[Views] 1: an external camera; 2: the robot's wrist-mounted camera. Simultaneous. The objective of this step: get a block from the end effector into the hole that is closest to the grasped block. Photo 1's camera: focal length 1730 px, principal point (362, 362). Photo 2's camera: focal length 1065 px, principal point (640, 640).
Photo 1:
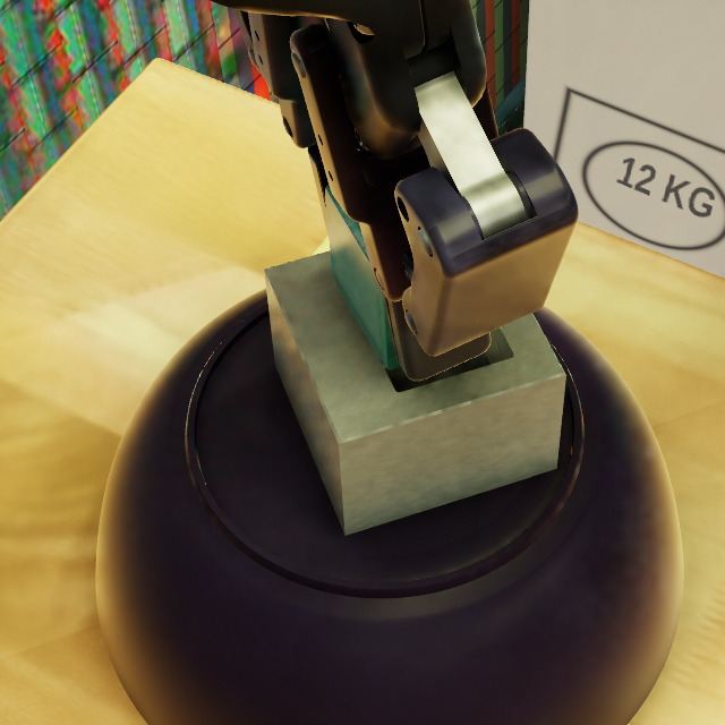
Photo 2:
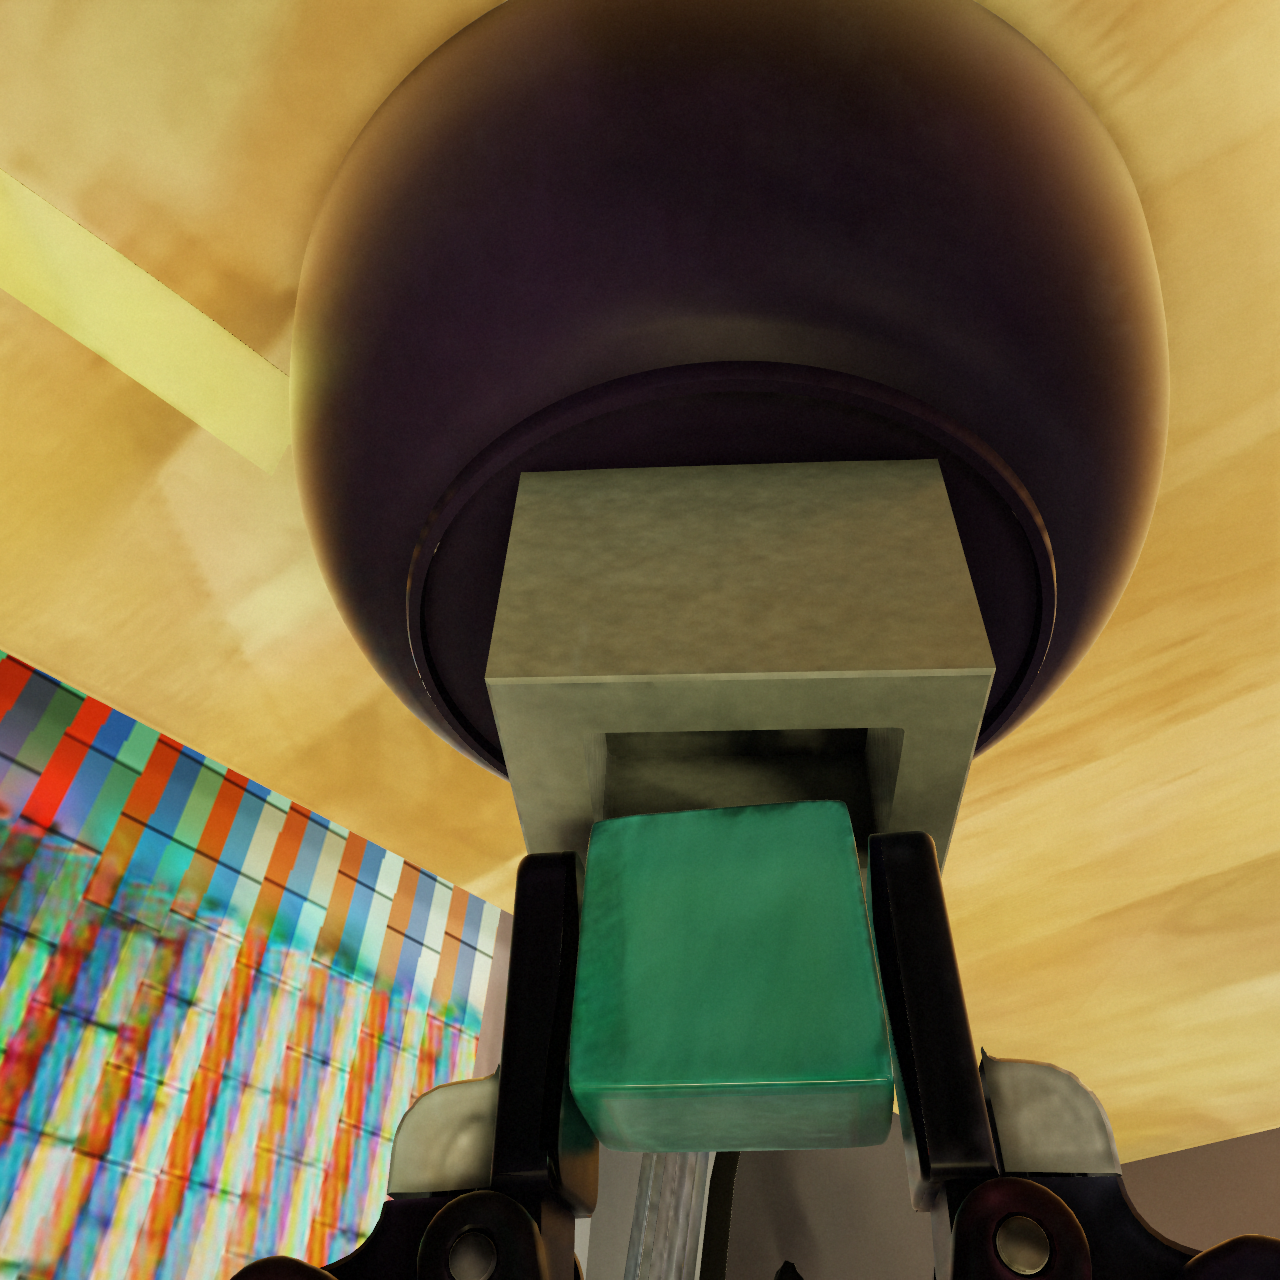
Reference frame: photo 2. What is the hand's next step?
Swing the block's back end 3° closer to the camera, pivoting on its leading end. Twist it 6° clockwise, as seen from its back end. Move the block 5.0 mm closer to the camera. Then guide it straight in.
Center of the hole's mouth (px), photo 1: (427, 316)
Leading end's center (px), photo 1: (405, 306)
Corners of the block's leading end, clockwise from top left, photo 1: (331, 280), (421, 242), (481, 333), (388, 373)
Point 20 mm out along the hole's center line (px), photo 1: (427, 262)
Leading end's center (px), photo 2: (727, 853)
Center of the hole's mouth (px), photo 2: (741, 805)
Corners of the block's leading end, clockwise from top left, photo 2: (586, 811), (854, 793), (855, 891), (620, 904)
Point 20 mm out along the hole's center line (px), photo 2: (747, 945)
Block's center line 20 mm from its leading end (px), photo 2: (732, 1002)
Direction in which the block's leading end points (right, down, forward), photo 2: [0.02, -0.76, 0.65]
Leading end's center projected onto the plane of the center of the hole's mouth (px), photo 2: (726, 828)
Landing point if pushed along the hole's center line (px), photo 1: (405, 316)
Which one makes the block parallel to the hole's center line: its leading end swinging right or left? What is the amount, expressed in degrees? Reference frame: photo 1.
3° left
